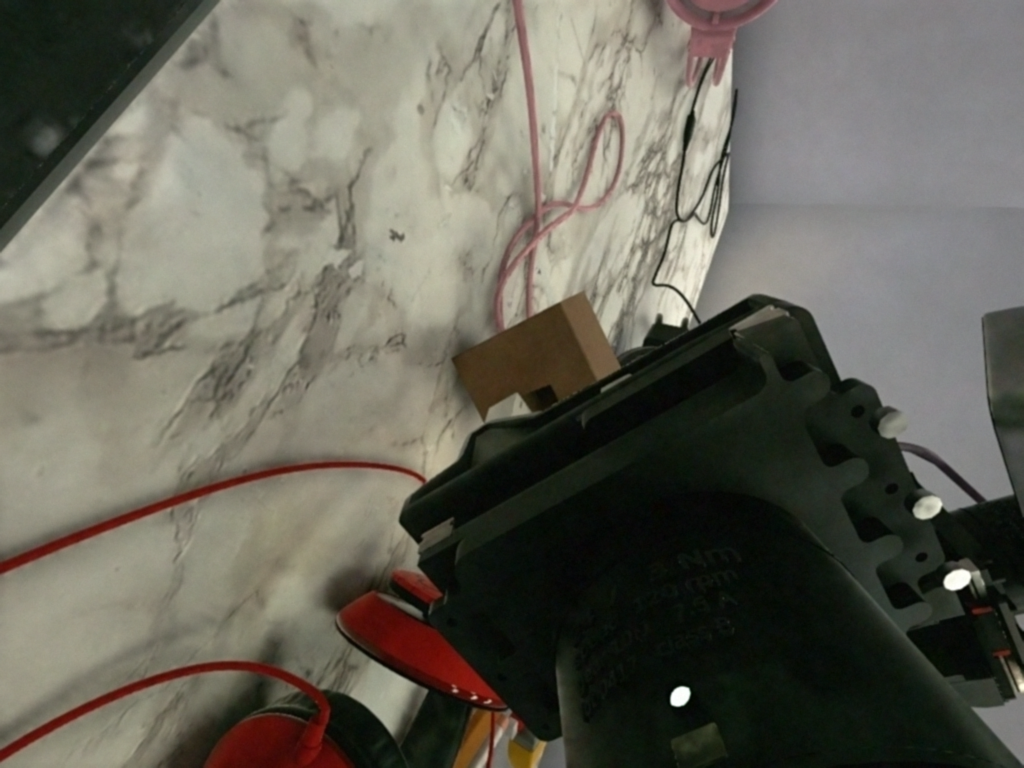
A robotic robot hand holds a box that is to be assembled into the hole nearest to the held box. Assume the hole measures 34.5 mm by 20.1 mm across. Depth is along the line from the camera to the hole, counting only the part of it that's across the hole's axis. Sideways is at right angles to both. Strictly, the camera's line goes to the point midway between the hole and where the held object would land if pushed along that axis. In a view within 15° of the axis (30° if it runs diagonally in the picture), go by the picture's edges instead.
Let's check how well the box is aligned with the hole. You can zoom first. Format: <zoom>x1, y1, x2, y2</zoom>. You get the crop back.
<zoom>480, 310, 650, 480</zoom>
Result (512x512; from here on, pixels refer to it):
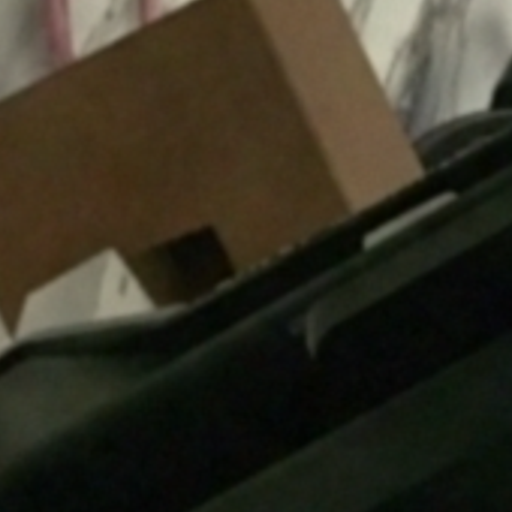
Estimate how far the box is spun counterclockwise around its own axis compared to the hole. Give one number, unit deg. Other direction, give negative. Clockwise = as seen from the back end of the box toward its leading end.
+2
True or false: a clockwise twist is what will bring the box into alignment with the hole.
True
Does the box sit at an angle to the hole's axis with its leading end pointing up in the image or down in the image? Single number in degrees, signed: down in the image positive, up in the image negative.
-19
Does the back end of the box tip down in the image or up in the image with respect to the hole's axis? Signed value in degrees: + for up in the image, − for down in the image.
-19
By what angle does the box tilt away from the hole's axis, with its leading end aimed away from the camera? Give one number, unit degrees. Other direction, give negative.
+17
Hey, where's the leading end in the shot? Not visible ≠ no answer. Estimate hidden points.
(124, 345)
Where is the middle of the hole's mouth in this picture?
(210, 334)
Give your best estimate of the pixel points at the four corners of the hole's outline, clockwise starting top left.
(119, 260), (211, 223), (305, 412), (209, 438)
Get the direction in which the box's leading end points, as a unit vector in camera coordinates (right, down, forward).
[0.11, -0.41, 0.91]
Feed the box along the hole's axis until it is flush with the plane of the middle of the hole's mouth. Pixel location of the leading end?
(185, 297)
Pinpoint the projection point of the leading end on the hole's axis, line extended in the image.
(151, 385)
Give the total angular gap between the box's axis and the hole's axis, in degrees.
25°
